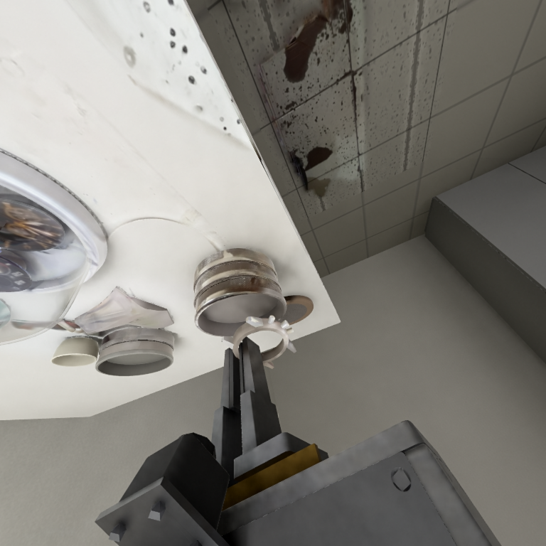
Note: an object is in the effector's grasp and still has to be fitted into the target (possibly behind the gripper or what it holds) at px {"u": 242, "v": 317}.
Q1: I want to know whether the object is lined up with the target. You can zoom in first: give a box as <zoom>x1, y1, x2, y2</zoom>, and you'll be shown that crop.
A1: <zoom>180, 210, 360, 390</zoom>
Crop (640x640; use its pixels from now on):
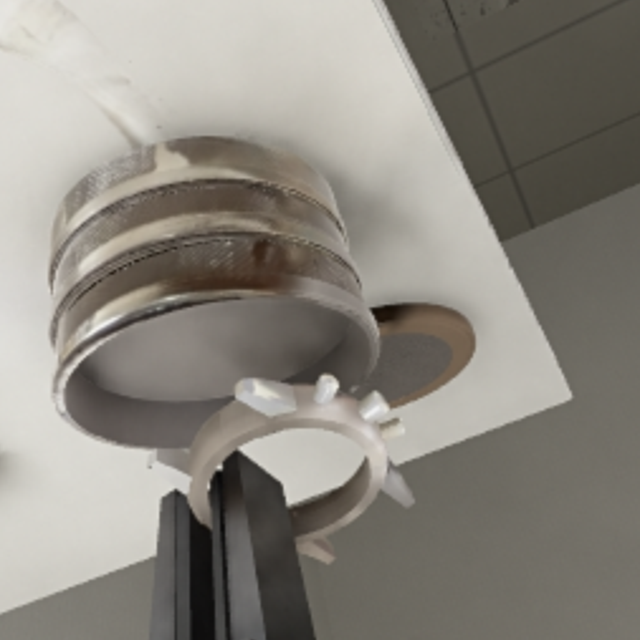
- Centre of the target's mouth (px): (224, 383)
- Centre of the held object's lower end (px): (284, 451)
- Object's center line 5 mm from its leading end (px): (288, 470)
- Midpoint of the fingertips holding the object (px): (222, 494)
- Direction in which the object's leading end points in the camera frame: [-0.19, -0.53, 0.83]
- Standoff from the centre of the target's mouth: 15.7 mm
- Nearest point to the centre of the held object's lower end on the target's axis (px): (235, 454)
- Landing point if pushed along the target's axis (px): (271, 382)
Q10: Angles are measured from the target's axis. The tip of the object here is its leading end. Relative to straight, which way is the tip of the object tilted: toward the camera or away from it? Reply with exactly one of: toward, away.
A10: away
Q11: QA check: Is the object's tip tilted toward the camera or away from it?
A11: The tip is tilted 20° away from the camera.
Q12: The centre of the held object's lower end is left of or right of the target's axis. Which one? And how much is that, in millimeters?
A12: Right, 9.9 mm
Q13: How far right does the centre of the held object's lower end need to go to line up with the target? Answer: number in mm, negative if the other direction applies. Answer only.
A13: -9.9
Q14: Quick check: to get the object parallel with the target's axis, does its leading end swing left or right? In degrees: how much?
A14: Left, 1 deg
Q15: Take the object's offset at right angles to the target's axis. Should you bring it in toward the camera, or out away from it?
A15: In toward the camera
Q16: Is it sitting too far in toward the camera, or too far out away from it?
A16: Too far out away from it
